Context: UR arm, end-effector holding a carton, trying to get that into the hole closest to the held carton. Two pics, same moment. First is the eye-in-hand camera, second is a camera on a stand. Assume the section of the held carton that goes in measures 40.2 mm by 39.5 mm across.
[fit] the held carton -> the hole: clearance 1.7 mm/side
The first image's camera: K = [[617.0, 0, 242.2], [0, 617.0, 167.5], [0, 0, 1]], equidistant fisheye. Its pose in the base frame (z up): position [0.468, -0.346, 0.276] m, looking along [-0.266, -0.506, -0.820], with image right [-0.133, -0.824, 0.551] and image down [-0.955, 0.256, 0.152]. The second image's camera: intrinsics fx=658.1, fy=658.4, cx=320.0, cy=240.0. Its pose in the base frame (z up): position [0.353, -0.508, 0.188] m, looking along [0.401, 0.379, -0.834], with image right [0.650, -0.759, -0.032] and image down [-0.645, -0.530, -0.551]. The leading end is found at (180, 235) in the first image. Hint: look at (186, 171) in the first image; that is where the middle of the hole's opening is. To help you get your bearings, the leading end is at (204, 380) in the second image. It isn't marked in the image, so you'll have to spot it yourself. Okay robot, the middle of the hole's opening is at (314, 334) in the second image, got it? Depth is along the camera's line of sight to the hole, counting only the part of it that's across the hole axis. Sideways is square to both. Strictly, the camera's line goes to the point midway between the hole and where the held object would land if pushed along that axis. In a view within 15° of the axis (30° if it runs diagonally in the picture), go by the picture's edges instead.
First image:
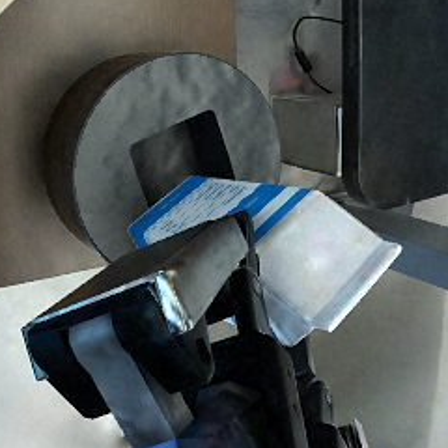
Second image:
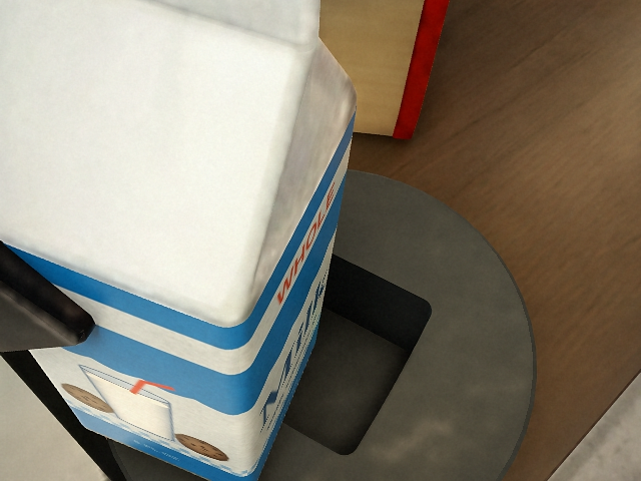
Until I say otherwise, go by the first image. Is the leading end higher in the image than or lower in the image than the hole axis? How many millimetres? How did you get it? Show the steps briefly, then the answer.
Leading end at (180, 235), hole at (186, 171)
Gap along the axis ≈ 4.2 mm
Pushed straight in, it lands at (176, 233)
Its miss has a component of 60.7 px down in the image
Scale that way ≈ 2.32 px/mm
Offset = 60.7 / 2.32 = 26.2 mm
So: Lower, 26.2 mm
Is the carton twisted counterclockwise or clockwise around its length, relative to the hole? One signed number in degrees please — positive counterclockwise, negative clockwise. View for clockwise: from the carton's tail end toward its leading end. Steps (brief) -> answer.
Across its leading end, its midline runs from (147, 264) to (212, 208)
Matched to the hole, that would run from (143, 257) to (215, 214)
So it's rolled about 10° counterclockwise
So: +10
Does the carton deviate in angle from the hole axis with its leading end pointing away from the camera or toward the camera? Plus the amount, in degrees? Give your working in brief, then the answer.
If it were straight, the carton would be seen about 32° from end-on
It's seen about 32° from end-on
Its tail end leans 32 - 32 = 0°
So: 0°
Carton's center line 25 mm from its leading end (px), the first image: (213, 244)
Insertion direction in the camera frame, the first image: [-0.55, -0.15, 0.82]
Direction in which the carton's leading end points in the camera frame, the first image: [-0.60, -0.05, 0.80]
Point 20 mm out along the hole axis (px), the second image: (310, 293)
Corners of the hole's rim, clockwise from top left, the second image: (286, 230), (438, 305), (350, 462), (185, 364)
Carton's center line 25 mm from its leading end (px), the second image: (195, 329)
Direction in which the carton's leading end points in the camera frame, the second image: [-0.08, 0.56, 0.82]
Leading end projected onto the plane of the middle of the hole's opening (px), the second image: (207, 387)
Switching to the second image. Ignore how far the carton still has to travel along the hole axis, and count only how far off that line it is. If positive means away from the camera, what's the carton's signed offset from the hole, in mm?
-5.4 mm
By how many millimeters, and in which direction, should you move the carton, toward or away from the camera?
5.4 mm away from the camera
